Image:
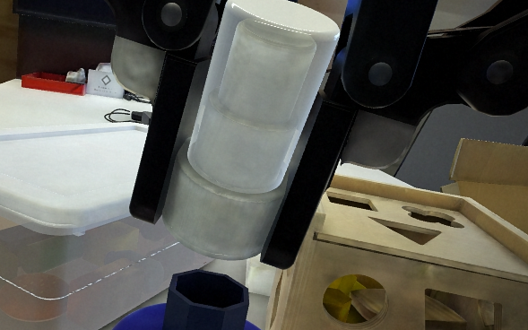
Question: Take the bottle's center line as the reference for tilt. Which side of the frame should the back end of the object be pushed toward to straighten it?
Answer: Left
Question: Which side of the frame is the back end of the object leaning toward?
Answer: Right
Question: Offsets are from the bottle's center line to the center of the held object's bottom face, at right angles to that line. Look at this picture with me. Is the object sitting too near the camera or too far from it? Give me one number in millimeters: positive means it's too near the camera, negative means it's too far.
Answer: +1.1 mm
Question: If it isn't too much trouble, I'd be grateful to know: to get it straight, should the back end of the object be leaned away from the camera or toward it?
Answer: Away
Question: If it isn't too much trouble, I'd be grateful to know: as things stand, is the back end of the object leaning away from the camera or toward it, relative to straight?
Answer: Toward
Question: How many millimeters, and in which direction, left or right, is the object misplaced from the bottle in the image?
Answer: 1.3 mm, left
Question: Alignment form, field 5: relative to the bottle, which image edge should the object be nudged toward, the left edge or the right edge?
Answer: Right edge
